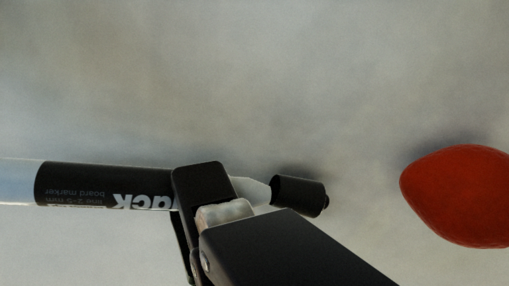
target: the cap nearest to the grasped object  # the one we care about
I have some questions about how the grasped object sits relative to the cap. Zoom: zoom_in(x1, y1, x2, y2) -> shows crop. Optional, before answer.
zoom_in(220, 140, 320, 240)
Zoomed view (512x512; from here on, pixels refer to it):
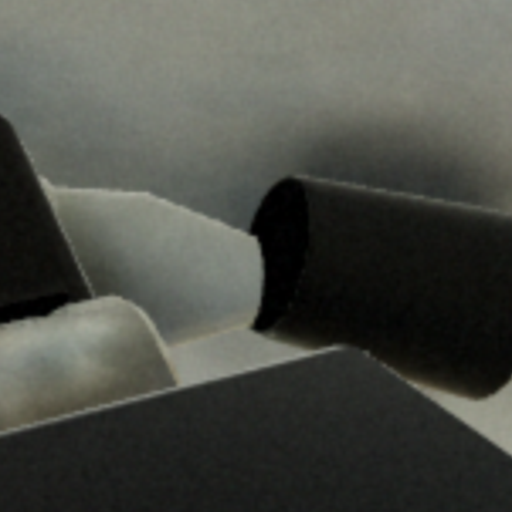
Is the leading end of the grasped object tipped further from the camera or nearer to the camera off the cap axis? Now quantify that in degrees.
Nearer, 6°
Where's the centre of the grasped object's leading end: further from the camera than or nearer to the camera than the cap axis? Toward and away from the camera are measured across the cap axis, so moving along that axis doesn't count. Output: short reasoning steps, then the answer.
Leading end at (250, 280), cap at (273, 254)
Gap along the axis ≈ 4.3 mm
Pushed straight in, it lands at (292, 290)
Its miss has a component of 26.5 px nearer to the camera
Scale that way ≈ 4.4 px/mm
Offset = 26.5 / 4.4 = 6.0 mm
Final answer: Nearer
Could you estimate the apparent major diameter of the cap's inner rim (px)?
156 px
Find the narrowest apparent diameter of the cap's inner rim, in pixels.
61 px
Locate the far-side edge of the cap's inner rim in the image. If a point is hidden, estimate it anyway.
(244, 248)
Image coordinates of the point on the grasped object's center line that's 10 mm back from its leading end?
(140, 274)
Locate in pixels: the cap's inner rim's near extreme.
(305, 260)
